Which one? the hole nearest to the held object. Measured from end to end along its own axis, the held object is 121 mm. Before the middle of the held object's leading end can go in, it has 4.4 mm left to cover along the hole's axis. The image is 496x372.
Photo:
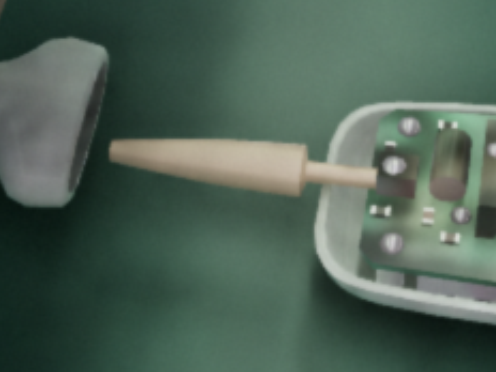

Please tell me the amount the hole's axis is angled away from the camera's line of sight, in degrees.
82
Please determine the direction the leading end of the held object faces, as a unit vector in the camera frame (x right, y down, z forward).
[-0.99, -0.10, 0.03]
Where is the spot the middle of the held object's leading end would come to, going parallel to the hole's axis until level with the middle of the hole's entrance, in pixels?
[77, 145]
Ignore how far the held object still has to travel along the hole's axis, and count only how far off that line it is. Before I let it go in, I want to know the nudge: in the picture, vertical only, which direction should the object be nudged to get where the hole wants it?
Up
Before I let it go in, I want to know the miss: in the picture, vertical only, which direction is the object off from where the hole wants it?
Down
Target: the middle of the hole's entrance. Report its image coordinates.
[87, 125]
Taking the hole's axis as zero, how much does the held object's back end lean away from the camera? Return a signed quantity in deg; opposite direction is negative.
-3
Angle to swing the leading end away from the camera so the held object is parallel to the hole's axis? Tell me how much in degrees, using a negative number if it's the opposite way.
-3
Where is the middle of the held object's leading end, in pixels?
[111, 150]
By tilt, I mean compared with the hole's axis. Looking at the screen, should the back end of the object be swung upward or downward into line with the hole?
downward
